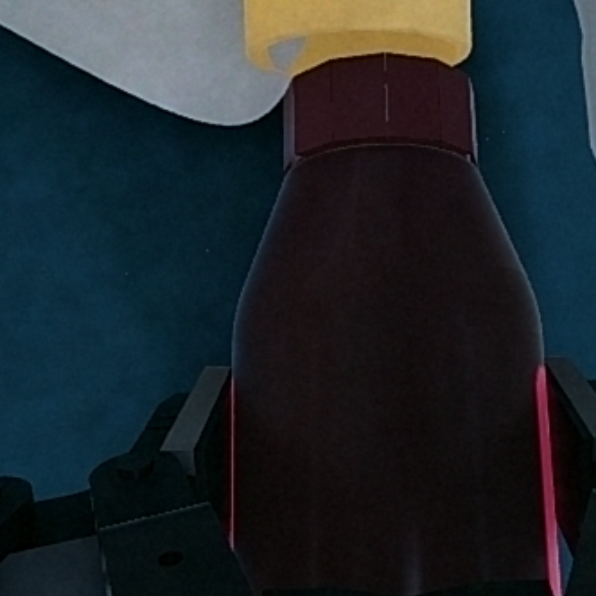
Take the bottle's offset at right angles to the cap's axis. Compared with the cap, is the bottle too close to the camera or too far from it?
Too far

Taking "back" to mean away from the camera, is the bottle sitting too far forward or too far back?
too far back

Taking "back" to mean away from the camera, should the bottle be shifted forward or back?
forward

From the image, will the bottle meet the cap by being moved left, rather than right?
Yes

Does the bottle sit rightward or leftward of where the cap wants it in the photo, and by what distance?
Rightward, 3.6 mm

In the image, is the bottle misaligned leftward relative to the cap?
No

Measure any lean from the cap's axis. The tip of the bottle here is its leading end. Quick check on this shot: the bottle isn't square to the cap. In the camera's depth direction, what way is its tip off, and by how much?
Away from the camera, 13°

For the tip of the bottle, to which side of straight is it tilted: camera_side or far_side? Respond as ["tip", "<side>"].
["tip", "far_side"]
